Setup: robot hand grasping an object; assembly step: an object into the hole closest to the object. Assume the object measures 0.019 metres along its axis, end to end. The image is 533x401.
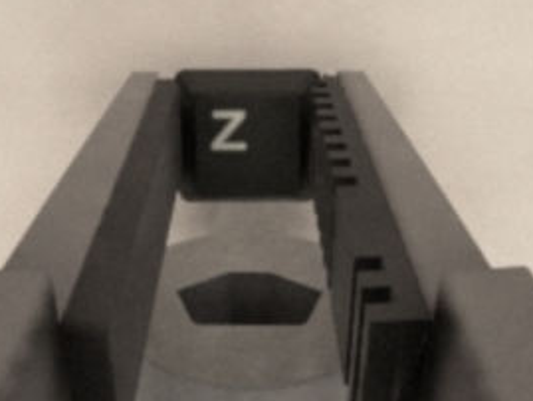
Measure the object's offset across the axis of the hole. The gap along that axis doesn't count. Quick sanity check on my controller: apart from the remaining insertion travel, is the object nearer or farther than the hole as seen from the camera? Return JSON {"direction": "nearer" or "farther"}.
{"direction": "farther"}
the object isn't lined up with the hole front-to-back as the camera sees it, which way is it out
back, away from the camera
